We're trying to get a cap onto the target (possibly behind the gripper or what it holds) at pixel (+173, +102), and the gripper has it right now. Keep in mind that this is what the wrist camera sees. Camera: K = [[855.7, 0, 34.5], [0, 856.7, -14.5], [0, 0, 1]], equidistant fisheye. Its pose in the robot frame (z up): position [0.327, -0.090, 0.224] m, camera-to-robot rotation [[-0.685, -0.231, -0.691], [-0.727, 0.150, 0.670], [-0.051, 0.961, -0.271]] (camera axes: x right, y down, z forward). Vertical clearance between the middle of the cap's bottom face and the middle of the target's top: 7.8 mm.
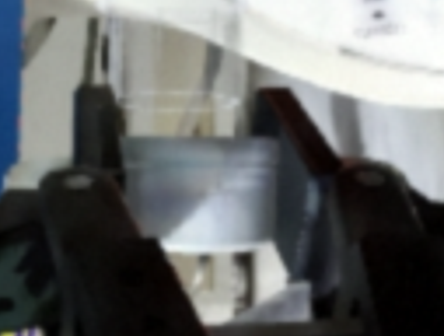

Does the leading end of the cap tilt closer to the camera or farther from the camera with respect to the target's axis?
Closer

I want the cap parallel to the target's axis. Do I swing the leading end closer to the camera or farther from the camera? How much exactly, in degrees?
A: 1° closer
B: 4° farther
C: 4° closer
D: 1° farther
B

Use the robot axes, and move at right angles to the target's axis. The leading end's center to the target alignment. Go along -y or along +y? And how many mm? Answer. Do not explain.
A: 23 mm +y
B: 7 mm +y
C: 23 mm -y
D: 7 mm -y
B

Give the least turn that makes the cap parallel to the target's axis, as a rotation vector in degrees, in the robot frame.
[2, 4, 0]

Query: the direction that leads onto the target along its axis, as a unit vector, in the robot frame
[0.00, 0.00, -1.00]

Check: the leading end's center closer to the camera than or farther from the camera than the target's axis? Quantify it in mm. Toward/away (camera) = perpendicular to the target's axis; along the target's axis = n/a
Hard to tell from this view: probably between 13 mm closer and 7 mm farther. I'd look again from closer, or from another side.
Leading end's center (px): [193, 138]
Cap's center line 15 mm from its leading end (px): [191, 220]
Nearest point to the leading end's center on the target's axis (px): [172, 142]
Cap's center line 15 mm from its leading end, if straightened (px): [191, 220]
